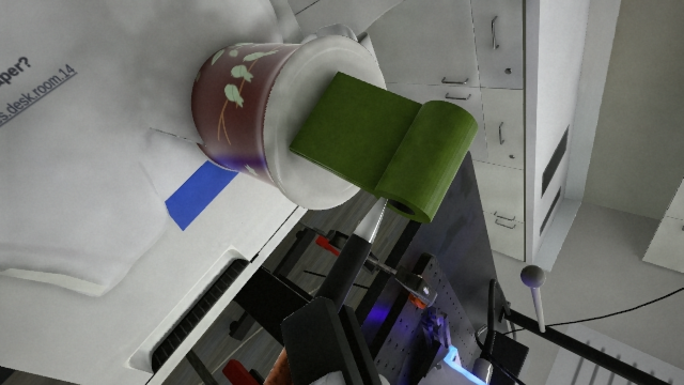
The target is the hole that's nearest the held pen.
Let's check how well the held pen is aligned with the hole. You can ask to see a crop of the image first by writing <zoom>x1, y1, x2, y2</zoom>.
<zoom>310, 120, 440, 250</zoom>
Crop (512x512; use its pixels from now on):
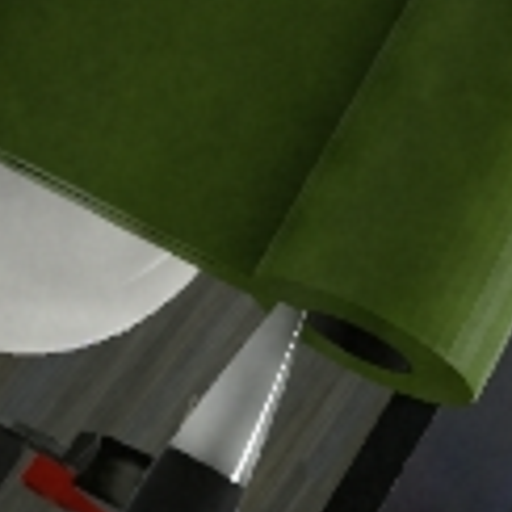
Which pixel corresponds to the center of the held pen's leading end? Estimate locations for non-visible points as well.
(293, 310)
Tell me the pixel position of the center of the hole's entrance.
(358, 343)
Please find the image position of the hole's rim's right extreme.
(406, 369)
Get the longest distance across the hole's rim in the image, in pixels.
108 px
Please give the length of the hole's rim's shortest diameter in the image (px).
26 px
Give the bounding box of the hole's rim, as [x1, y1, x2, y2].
[310, 315, 407, 370]
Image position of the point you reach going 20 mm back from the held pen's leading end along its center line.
(201, 475)
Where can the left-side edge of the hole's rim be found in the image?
(310, 317)
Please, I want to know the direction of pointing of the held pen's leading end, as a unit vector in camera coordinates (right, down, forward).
[0.50, -0.86, 0.13]
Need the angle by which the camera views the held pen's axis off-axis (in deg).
80 degrees
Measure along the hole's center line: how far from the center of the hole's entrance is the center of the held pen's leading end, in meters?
0.0017 m
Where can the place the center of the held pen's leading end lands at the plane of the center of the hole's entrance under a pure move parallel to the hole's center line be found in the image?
(300, 296)
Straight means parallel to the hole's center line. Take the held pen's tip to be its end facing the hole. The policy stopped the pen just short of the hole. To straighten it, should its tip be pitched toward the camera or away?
Its tip should be pitched away from the camera.
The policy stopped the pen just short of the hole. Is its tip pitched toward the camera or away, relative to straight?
Its tip is pitched toward the camera.
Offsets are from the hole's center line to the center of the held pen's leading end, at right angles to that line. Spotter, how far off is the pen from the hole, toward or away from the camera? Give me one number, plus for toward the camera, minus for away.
+5.8 mm
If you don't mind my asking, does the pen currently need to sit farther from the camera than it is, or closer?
farther
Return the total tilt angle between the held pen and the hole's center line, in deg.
4 degrees
